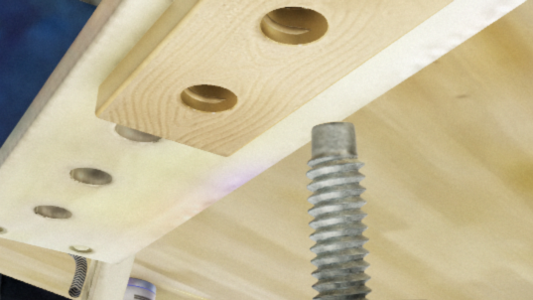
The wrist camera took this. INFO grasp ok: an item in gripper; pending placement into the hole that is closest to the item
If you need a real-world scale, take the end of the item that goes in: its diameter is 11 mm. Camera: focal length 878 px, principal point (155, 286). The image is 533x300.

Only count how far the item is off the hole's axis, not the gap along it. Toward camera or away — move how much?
1.2 mm toward the camera.
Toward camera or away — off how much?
1.2 mm away from the camera.
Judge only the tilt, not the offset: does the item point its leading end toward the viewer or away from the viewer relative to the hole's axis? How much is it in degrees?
toward, 16°
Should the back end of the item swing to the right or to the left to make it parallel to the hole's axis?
left
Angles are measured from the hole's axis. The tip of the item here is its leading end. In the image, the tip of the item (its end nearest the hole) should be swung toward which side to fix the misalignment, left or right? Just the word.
right
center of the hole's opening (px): (293, 27)
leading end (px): (332, 125)
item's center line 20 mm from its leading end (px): (338, 227)
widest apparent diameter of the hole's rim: 68 px
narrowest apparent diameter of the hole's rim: 38 px
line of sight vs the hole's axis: 57°
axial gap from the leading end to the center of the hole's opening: 20.8 mm
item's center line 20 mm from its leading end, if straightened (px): (327, 221)
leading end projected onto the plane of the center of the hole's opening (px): (338, 31)
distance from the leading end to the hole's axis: 8.9 mm
